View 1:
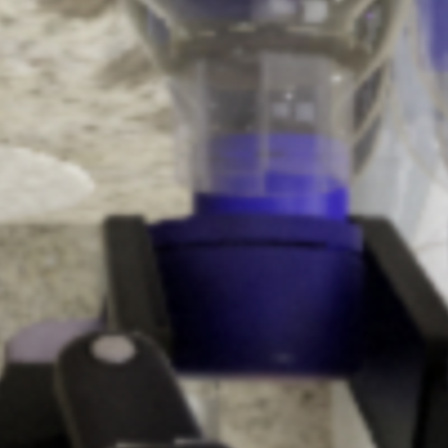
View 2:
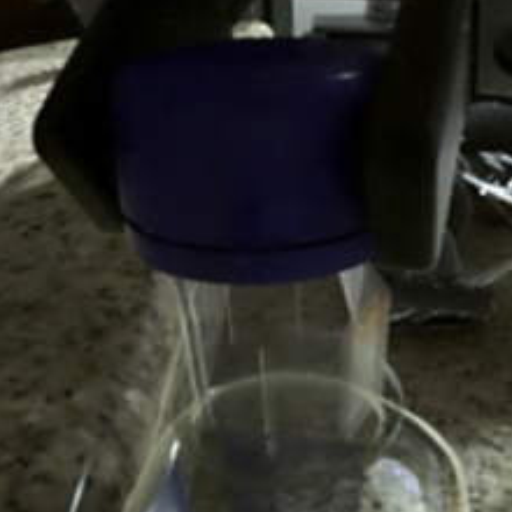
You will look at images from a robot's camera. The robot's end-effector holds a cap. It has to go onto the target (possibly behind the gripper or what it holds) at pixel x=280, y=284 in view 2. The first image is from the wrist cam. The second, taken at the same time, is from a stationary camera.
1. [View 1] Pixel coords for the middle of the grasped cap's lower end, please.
(248, 232)
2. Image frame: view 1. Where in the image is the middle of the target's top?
(263, 183)
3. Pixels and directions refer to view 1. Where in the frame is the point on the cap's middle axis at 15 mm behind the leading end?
(251, 341)
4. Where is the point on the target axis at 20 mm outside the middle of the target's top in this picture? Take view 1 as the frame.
(266, 326)
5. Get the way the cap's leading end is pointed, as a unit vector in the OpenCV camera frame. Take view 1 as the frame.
[0.02, -0.96, 0.28]
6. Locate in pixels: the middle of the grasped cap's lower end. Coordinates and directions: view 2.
(261, 221)
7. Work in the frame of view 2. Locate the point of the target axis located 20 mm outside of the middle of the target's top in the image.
(273, 123)
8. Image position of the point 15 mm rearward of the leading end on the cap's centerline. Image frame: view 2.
(256, 96)
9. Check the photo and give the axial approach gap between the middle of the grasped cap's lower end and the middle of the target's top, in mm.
7.1 mm
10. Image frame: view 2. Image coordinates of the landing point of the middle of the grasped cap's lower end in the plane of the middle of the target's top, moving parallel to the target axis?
(264, 273)
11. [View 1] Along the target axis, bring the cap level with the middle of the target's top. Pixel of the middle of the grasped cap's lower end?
(247, 181)
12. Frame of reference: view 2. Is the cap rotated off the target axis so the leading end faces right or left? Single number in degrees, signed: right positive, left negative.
-1
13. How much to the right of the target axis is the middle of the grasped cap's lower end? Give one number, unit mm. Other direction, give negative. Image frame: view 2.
-1.8
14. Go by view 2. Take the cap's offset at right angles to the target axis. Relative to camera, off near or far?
Far
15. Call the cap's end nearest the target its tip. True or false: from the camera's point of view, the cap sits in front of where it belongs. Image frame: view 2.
False
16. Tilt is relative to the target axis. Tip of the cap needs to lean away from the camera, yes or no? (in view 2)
Yes
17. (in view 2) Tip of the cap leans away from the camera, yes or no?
No
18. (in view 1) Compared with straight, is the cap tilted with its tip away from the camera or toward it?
It's tilted with its tip away from the camera.
